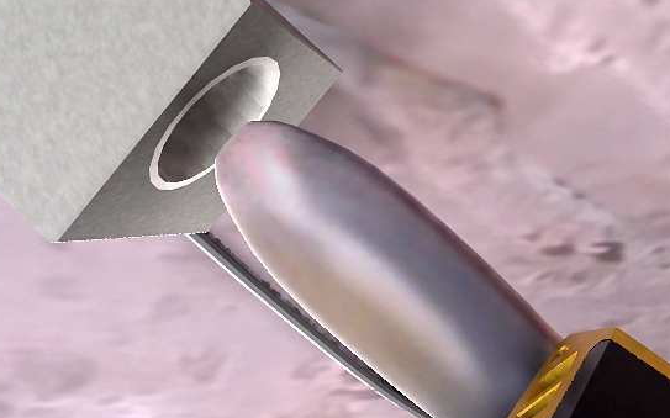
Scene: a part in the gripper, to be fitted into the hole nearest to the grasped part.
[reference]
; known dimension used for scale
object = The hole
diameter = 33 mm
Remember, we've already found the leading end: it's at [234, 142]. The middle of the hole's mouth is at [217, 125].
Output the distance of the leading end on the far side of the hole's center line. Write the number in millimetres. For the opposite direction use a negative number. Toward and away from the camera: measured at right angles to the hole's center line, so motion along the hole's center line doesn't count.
-9.6

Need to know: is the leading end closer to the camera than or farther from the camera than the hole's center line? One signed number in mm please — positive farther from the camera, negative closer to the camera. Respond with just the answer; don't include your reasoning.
-9.6

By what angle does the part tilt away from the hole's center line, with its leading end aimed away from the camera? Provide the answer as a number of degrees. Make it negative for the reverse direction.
-7

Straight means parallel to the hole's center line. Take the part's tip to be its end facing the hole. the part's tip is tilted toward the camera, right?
yes
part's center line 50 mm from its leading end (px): [417, 304]
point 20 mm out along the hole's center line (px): [286, 187]
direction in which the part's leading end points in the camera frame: [-0.74, -0.67, -0.12]

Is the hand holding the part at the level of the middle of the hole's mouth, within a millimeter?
no
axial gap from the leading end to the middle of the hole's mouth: 8.6 mm
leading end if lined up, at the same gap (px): [247, 151]
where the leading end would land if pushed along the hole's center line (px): [203, 114]
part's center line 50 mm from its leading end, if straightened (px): [416, 307]
